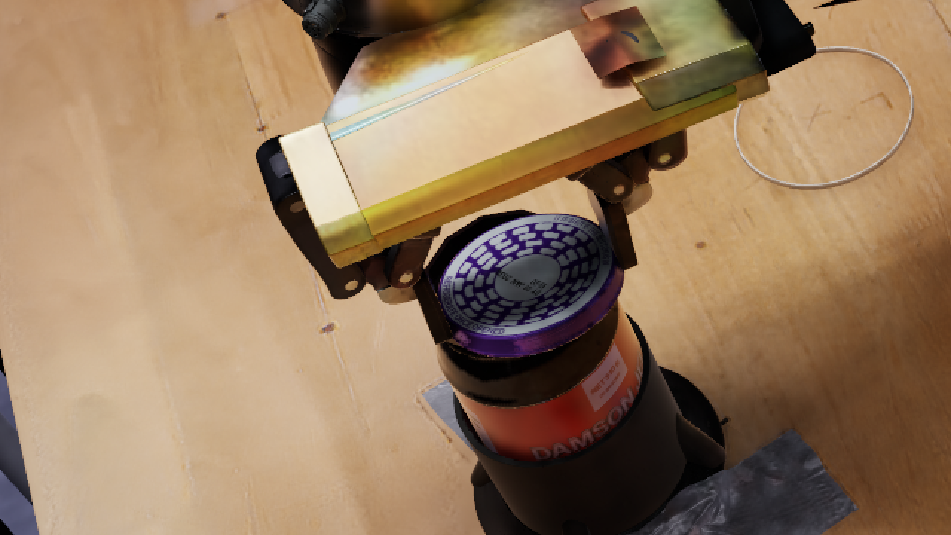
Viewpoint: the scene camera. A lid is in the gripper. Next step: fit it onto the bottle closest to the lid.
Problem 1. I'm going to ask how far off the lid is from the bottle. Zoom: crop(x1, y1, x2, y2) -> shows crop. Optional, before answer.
crop(310, 110, 710, 510)
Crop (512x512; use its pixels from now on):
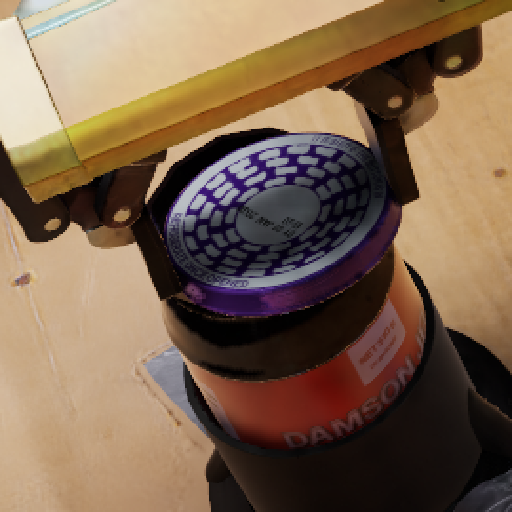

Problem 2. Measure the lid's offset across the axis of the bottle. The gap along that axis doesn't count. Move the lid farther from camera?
Yes

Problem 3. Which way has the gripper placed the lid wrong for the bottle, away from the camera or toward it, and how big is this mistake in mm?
Toward the camera, 25.1 mm.

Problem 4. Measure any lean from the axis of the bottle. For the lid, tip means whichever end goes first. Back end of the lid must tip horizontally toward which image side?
Left

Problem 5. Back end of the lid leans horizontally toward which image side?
Right

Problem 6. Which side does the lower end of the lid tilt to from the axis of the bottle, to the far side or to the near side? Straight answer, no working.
Near side
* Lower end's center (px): (284, 233)
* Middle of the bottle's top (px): (241, 210)
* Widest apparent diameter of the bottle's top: 211 px
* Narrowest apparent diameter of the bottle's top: 156 px
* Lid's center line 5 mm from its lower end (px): (279, 220)
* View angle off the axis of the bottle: 42°
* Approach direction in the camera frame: [0.30, 0.59, 0.74]
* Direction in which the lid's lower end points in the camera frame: [0.28, 0.74, 0.61]
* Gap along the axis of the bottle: 1.16 cm
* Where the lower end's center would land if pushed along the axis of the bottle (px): (296, 257)
